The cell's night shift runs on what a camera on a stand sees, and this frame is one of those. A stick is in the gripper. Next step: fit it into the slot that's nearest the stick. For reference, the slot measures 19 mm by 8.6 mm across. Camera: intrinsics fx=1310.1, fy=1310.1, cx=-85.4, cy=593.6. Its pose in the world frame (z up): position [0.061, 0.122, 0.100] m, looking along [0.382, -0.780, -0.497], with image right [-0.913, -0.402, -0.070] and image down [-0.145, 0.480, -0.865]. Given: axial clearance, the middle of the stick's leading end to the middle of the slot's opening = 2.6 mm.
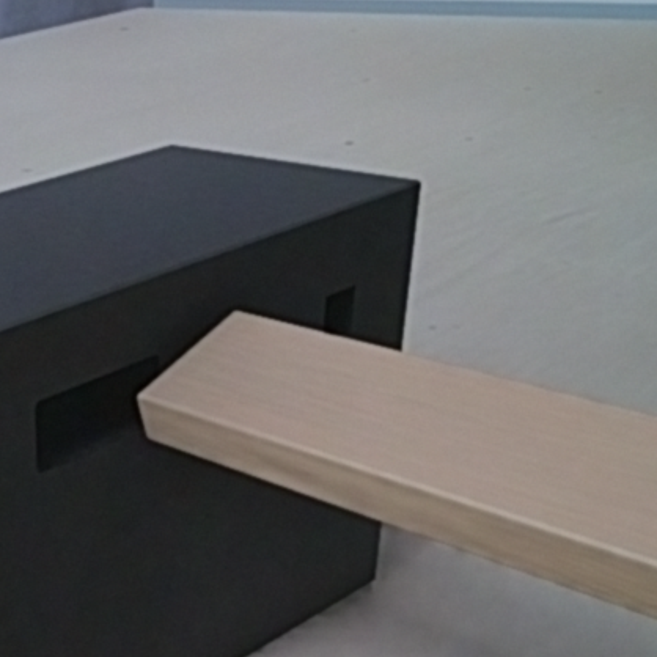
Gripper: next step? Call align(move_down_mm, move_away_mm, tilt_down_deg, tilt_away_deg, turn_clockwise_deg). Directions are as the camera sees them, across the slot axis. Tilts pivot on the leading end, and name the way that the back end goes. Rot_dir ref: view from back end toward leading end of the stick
align(7.2, -9.6, 0, 0, 19)
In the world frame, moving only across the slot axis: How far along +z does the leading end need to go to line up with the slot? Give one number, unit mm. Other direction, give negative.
-1.8
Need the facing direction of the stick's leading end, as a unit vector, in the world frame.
[0.89, -0.46, 0.00]
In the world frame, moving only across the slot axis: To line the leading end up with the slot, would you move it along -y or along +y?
+y
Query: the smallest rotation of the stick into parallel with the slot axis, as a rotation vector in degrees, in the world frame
[0, 0, 0]
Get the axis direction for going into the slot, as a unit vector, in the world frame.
[0.89, -0.46, 0.00]
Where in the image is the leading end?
(190, 373)
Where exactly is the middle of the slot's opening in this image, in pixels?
(99, 414)
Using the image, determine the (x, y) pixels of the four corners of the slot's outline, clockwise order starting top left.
(34, 402), (159, 352), (158, 424), (36, 477)
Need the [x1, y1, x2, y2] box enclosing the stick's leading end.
[134, 308, 243, 440]
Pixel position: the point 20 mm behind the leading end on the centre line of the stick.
(343, 419)
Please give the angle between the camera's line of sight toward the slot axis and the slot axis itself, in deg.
50
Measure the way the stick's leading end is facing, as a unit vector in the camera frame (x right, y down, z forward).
[-0.62, -0.35, 0.70]
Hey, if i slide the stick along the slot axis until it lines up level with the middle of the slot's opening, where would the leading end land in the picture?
(173, 368)
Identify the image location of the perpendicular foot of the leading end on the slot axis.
(116, 420)
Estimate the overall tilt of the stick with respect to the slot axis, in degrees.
0
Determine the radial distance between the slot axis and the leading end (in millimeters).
12.0
